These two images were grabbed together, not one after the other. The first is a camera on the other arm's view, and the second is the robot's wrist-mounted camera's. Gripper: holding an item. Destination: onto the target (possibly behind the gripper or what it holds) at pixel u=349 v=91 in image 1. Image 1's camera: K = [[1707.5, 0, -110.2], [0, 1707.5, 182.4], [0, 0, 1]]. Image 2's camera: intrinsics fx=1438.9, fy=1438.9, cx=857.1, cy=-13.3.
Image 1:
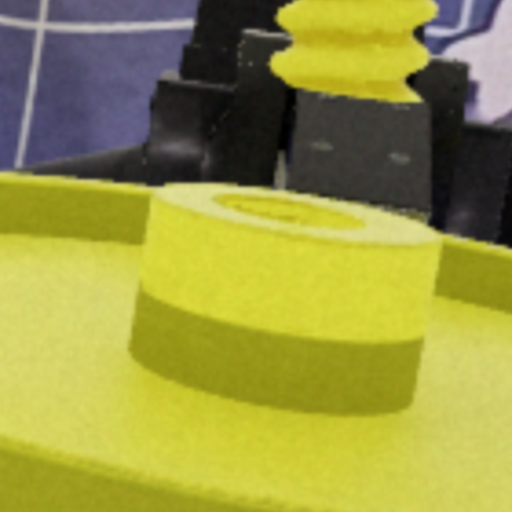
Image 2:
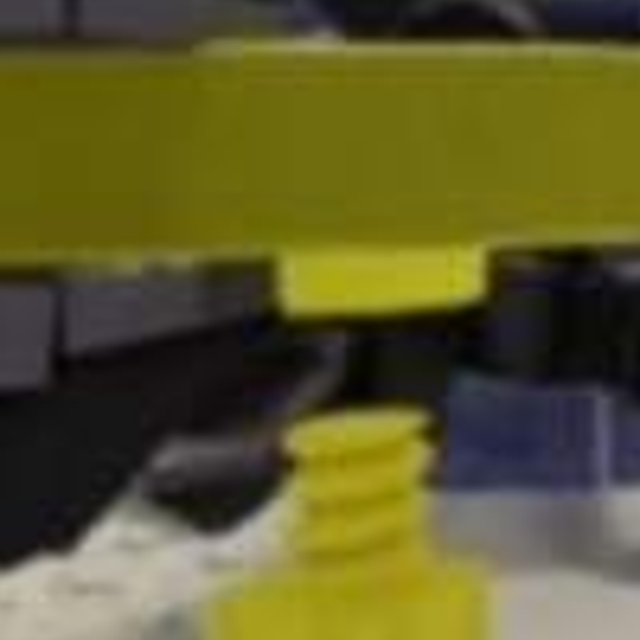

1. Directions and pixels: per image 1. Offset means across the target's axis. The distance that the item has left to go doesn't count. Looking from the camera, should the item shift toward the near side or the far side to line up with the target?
Far side
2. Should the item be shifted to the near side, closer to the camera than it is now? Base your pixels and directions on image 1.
No
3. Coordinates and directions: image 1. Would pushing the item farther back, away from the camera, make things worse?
No
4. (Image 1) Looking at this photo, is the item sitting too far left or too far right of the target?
It's sitting too far left.
